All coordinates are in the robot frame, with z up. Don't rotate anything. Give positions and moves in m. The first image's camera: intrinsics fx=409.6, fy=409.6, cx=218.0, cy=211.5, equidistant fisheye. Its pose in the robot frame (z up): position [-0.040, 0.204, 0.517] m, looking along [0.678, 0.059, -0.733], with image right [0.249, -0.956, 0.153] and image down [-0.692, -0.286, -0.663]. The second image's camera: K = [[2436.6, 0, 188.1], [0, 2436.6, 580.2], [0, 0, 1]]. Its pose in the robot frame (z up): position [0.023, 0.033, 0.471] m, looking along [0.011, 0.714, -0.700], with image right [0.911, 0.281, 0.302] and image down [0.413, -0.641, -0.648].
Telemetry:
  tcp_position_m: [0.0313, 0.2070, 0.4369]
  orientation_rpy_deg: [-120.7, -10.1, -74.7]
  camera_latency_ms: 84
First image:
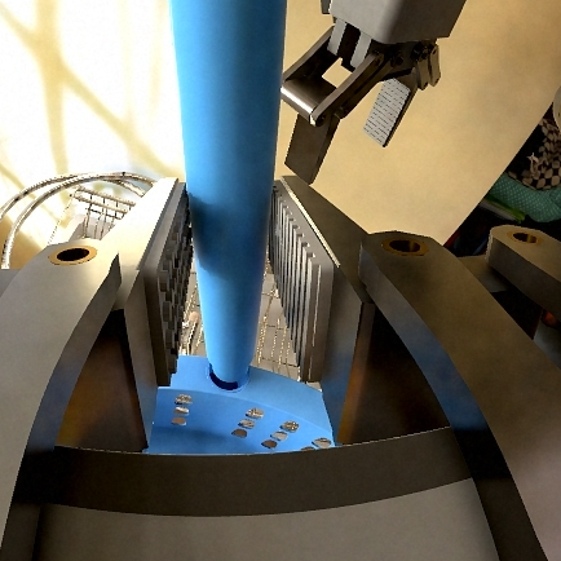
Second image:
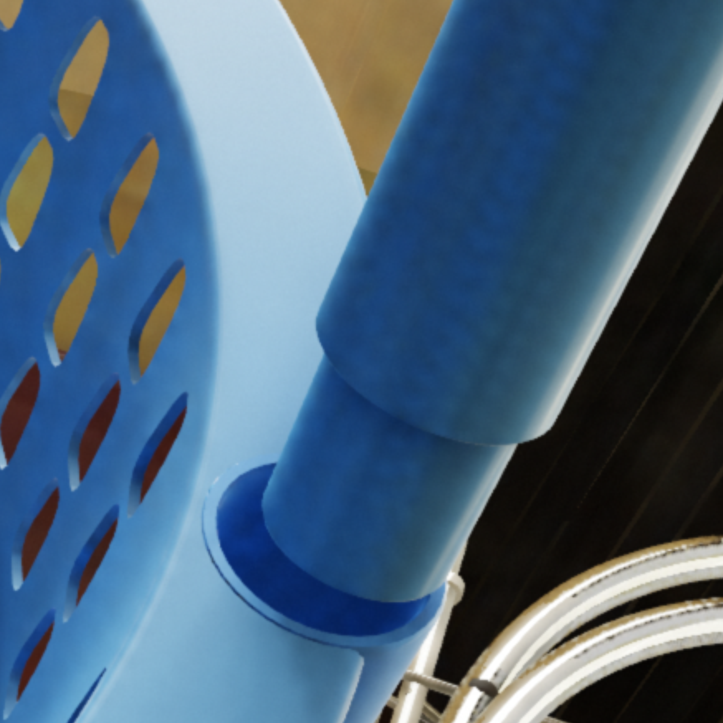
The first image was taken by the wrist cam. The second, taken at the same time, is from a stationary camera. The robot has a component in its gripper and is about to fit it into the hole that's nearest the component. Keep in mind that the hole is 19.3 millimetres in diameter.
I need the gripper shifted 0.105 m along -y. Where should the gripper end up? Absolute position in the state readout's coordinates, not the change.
[0.0313, 0.1020, 0.4369]
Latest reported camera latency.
84 ms
